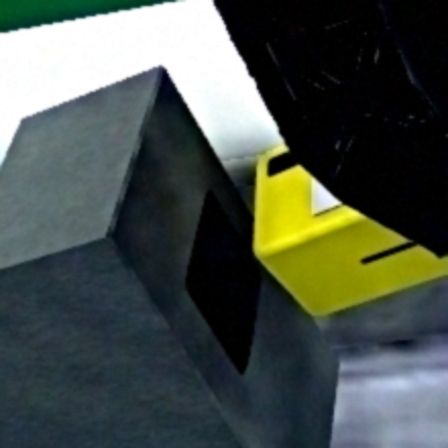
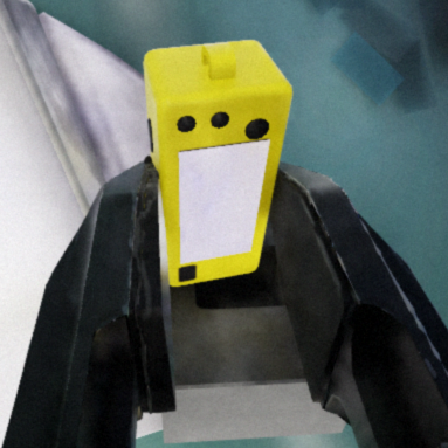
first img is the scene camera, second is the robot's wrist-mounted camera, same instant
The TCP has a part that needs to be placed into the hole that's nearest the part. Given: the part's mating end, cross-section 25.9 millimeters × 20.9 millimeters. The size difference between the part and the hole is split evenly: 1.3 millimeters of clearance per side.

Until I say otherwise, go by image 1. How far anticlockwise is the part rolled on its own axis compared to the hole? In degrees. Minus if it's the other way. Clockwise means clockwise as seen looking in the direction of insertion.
+9
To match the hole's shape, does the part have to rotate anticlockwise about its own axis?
no
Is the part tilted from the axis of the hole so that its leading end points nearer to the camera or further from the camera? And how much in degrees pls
further, 4°
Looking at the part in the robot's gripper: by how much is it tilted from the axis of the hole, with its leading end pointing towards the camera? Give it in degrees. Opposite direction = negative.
-4
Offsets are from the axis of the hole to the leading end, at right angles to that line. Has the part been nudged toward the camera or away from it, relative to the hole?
Away from it
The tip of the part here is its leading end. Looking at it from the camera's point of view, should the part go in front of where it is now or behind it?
front
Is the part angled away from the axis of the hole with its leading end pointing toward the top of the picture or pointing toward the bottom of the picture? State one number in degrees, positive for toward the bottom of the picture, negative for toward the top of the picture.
+6
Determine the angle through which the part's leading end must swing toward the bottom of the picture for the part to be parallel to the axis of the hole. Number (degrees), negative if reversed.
-6
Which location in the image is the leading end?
(282, 237)
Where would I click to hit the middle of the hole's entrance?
(226, 281)
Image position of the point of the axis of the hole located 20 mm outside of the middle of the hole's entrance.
(337, 251)
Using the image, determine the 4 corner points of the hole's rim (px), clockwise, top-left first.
(208, 184), (264, 277), (244, 382), (183, 285)
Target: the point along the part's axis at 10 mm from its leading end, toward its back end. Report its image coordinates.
(334, 217)
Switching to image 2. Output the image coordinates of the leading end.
(205, 252)
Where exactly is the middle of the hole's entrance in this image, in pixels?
(240, 274)
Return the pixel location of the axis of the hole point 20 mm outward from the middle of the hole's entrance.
(246, 226)
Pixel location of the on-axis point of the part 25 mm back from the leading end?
(208, 192)
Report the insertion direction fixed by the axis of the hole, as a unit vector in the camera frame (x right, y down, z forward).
[0.00, 0.81, 0.59]
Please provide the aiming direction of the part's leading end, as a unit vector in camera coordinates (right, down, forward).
[0.00, 0.73, 0.68]
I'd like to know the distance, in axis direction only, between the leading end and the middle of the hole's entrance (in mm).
8.4 mm
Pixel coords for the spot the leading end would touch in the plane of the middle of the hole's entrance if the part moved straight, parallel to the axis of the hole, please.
(204, 271)
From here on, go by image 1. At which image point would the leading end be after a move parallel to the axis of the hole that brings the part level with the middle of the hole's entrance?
(238, 250)
